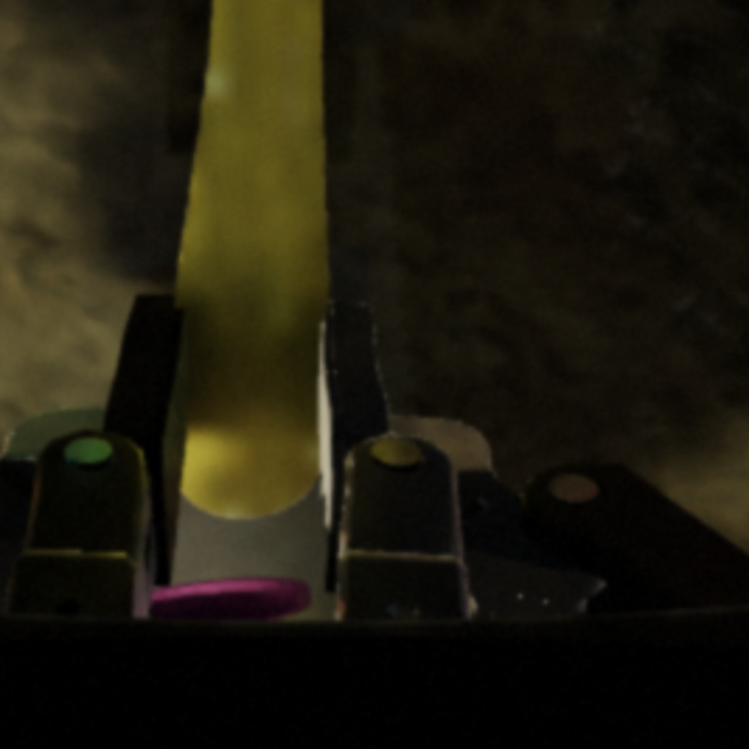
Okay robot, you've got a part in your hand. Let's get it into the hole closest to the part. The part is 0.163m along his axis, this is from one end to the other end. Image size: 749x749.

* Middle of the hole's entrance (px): [209, 606]
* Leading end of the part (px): [247, 514]
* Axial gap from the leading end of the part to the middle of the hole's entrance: 15.7 mm
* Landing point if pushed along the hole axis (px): [259, 576]
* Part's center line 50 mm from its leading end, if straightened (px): [200, 261]
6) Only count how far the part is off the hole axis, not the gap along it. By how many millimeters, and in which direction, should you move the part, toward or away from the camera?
3.7 mm toward the camera
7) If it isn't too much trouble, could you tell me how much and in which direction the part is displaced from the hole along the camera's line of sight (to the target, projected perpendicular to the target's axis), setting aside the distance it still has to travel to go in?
3.7 mm away from the camera
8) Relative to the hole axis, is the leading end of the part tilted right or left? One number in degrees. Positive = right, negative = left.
-7
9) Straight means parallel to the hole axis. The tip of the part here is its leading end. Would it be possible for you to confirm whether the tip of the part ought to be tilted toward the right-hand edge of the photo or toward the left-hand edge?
It ought to be tilted toward the right-hand edge.
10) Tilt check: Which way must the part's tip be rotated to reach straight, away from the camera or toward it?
The tip must be rotated 4° away from the camera.
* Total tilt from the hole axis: 8°
